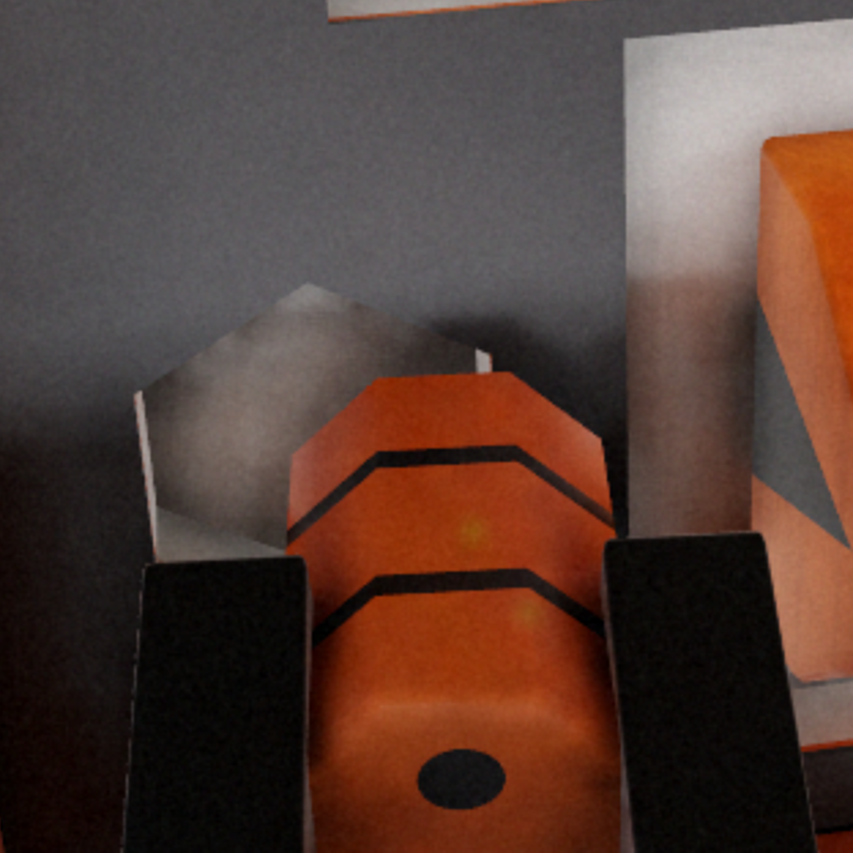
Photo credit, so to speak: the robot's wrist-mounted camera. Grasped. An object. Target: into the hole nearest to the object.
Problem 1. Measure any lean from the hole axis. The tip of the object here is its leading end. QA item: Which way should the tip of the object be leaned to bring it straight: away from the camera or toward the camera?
The tip should be leaned 7° away from the camera.

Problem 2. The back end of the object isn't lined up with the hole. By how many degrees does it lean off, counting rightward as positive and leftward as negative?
-8°

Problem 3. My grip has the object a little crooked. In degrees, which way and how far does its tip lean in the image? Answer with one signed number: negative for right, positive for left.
-8°

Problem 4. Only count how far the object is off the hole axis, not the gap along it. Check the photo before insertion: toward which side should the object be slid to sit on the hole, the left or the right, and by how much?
The left, 5.9 mm

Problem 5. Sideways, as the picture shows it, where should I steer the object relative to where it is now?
Further left

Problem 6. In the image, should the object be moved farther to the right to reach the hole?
No
